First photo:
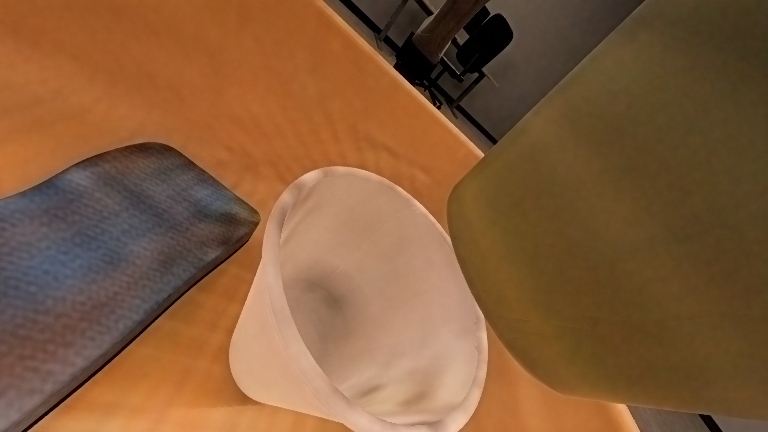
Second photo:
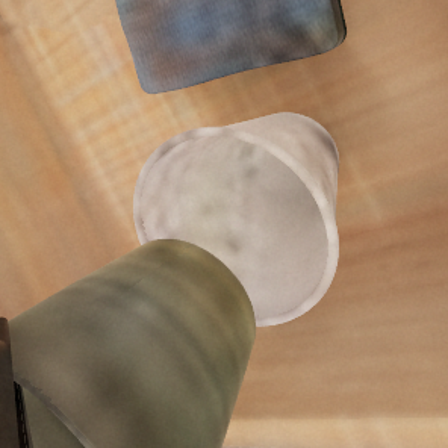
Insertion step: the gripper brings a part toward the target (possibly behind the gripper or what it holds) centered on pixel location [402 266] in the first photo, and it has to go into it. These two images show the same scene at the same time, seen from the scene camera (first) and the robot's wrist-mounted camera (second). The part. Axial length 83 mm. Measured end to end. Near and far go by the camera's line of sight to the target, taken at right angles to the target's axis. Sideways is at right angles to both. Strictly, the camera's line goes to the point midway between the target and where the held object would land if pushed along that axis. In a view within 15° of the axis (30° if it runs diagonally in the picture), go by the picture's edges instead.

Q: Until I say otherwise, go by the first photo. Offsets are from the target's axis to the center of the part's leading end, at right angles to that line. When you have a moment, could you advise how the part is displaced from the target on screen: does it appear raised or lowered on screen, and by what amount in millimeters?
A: Lowered, 15.7 mm

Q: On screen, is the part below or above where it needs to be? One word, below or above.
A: below

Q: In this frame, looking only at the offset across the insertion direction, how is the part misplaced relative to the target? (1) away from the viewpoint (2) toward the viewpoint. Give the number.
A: 1

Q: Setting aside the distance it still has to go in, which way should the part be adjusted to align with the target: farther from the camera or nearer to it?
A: Nearer

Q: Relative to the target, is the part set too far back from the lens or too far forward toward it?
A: Too far back from the lens, 3.8 mm.

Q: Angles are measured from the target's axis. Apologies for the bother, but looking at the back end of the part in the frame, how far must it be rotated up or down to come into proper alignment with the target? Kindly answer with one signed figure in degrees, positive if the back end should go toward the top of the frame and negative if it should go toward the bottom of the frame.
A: +3.7°

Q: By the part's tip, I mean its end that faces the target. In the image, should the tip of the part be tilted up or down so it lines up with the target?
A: down

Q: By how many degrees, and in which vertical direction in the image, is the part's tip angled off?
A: 3.7° up
